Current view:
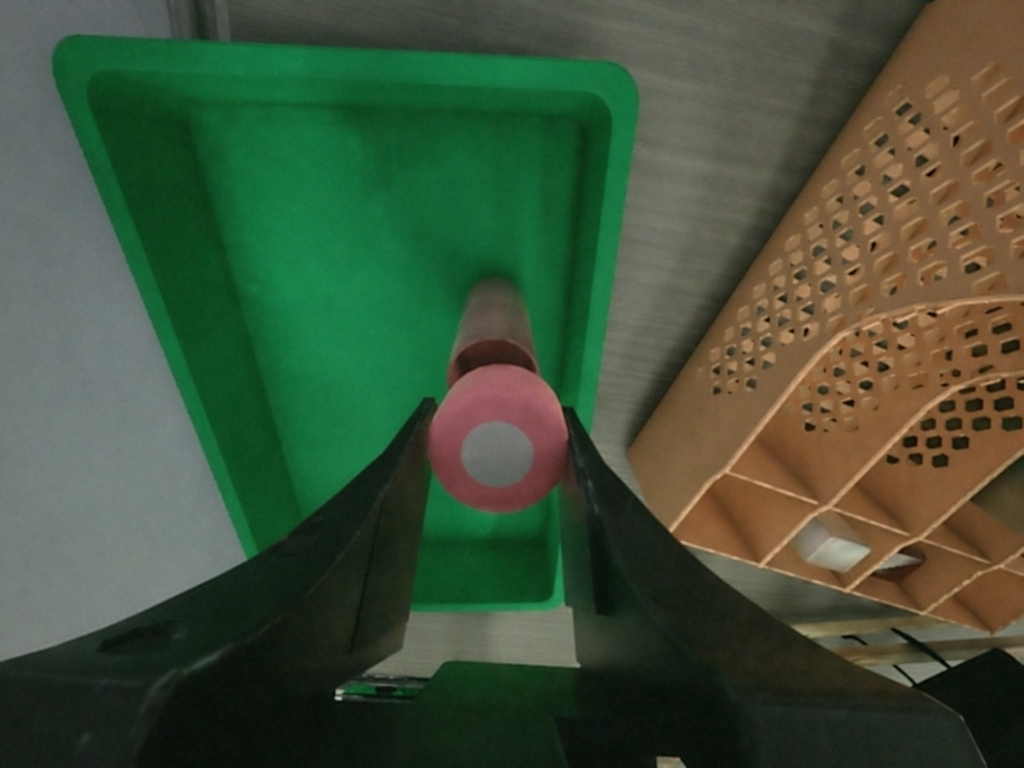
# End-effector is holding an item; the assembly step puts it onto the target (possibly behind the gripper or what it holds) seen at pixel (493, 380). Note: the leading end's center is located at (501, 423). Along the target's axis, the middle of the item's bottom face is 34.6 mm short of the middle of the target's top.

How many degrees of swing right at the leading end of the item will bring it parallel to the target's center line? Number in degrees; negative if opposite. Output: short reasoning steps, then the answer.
Leading end at (501, 423)
20 mm back along its center line: (498, 447)
If it were straight, that would be at (501, 458)
The difference has a component of 3.7 px left
At about 3.17 px/mm, that's 3.7 / 3.17 = 1.2 mm
Its tail end leans asin(1.2 / 20) = 3° that way, so its leading end points right
Answer: -3

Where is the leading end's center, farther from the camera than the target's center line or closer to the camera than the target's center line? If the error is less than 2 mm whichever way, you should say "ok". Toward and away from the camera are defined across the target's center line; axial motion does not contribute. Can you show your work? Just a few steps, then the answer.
Leading end at (501, 423), target at (493, 380)
Gap along the axis ≈ 34.6 mm
Pushed straight on, it lands at (501, 380)
Its miss has a component of 0.0 px farther from the camera
Scale that way ≈ 2.03 px/mm
Offset = 0.0 / 2.03 = 0.0 mm
Answer: ok

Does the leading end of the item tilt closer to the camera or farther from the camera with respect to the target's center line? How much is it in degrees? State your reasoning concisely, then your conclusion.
Leading end at (501, 423)
20 mm back along its center line: (498, 447)
If it were straight, that would be at (501, 458)
The difference has a component of 9.9 px closer to the camera
At about 2.56 px/mm, that's 9.9 / 2.56 = 3.9 mm
Its tail end leans asin(3.9 / 20) = 11° that way, so its leading end points farther from the camera
Answer: farther, 11°
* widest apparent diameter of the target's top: 95 px
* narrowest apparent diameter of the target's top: 84 px
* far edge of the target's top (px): (493, 420)
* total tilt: 12°
